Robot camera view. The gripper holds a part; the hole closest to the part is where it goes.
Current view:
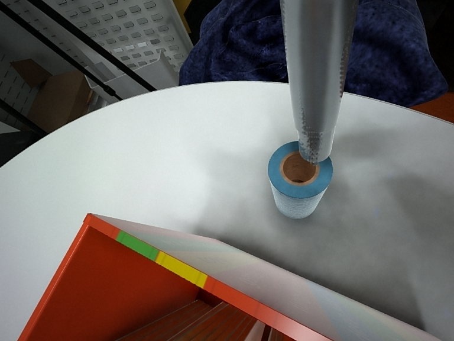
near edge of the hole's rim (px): [296, 182]
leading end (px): [314, 163]

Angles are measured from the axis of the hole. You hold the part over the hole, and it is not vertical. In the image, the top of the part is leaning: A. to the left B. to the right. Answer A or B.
A

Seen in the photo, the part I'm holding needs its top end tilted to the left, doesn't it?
No
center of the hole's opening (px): [299, 167]
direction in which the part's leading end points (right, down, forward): [0.34, 0.40, 0.85]
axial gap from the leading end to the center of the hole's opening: 5.7 mm
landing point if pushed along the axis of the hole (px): [312, 169]
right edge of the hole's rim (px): [315, 170]
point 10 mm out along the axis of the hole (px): [300, 157]
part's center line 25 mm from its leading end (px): [315, 122]
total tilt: 5.6°
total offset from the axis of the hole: 4.9 mm
